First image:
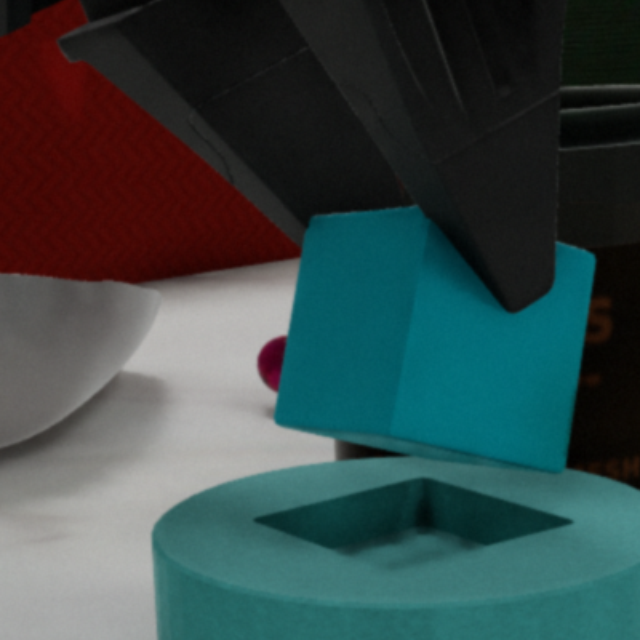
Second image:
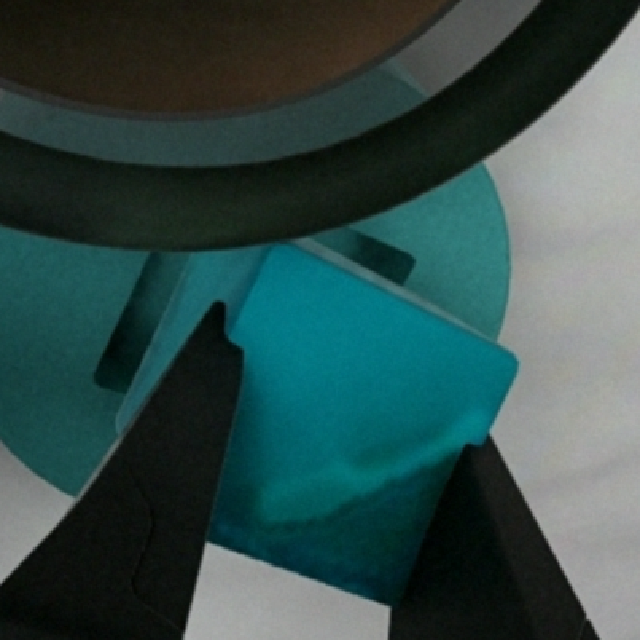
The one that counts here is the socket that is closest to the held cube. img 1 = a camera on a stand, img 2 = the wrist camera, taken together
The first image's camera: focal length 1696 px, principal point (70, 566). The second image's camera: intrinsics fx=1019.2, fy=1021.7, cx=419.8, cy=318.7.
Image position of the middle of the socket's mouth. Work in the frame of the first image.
(407, 519)

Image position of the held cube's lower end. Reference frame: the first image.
(411, 449)

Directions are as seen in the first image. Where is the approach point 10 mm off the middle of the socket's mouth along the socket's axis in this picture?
(406, 467)

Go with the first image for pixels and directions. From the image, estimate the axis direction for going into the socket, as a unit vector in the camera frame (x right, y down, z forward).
[0.07, 0.95, 0.30]

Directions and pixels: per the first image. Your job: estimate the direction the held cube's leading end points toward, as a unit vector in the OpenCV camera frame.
[-0.19, 0.98, 0.05]

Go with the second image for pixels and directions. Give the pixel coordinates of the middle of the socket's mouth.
(253, 318)

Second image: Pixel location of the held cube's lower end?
(272, 358)

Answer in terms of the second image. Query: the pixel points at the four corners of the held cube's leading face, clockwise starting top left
(219, 191), (427, 300), (321, 510), (102, 422)

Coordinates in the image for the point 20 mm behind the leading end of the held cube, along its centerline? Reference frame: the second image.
(306, 386)

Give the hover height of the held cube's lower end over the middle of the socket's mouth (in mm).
13 mm

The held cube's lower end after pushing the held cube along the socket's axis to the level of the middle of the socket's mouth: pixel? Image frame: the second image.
(258, 316)

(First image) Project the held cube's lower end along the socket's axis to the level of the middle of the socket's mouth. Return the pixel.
(412, 519)

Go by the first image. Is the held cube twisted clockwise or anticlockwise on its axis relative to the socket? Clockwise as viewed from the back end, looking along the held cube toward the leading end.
Clockwise

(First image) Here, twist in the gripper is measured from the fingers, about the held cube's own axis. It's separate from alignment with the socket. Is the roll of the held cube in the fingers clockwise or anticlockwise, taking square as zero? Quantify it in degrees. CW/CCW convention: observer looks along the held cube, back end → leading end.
Clockwise, 1.9 degrees

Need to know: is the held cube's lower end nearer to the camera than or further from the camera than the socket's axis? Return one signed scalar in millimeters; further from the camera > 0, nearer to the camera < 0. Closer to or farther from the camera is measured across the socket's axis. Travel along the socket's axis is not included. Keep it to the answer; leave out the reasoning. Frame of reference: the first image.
0

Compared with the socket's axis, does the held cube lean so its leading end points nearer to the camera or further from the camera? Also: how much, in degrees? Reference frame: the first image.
Nearer, 17.2 degrees

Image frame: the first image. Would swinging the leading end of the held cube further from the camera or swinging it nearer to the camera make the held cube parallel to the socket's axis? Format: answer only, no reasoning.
Further

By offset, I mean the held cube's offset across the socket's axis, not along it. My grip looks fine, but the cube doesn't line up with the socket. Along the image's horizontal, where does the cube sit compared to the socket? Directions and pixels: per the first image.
To the right of it.

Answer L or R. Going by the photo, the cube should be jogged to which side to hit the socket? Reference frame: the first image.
L

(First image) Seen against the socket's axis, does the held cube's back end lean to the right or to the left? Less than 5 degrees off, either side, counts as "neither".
Right

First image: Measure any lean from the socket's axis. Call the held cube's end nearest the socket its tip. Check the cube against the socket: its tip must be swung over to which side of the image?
Right

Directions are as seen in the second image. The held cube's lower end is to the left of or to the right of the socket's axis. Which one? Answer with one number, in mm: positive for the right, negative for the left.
1
